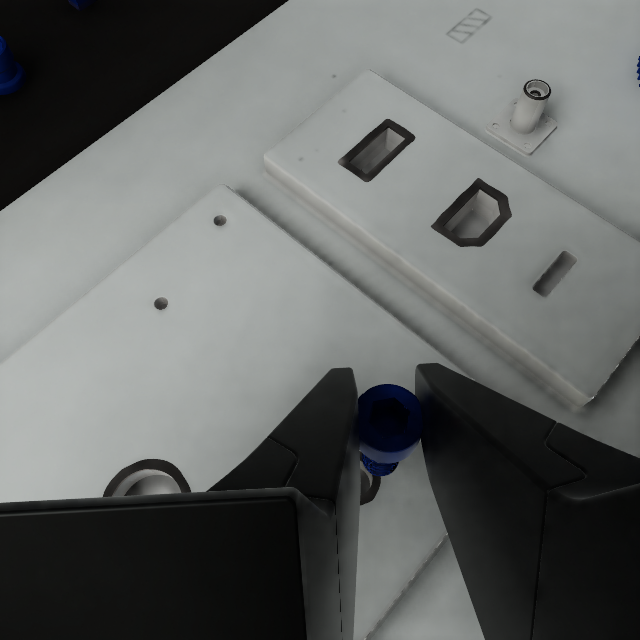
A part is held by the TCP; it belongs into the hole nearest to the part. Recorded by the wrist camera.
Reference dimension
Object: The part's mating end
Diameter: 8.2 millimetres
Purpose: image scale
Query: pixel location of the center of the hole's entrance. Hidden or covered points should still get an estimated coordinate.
[354, 477]
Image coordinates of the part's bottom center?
[380, 457]
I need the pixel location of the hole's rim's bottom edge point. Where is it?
[354, 496]
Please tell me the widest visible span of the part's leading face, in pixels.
38 px
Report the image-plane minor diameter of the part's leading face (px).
36 px
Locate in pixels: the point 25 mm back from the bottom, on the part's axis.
[387, 422]
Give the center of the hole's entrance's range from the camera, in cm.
14.7 cm
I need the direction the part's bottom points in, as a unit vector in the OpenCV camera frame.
[0.04, 0.46, 0.89]
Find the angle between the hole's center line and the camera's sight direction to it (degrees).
11°
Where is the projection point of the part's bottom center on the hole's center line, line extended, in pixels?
[357, 466]
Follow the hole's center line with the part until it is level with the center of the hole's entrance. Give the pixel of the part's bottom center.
[375, 469]
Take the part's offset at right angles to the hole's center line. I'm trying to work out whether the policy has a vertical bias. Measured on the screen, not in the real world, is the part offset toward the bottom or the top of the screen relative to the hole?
Top
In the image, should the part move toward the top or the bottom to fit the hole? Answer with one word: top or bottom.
bottom
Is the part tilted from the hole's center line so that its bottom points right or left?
Right
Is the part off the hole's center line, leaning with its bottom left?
No
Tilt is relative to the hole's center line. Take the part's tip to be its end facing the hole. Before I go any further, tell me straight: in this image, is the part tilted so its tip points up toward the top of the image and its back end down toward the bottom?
No
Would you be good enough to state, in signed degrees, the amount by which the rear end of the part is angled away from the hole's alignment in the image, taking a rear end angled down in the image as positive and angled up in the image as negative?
-2°
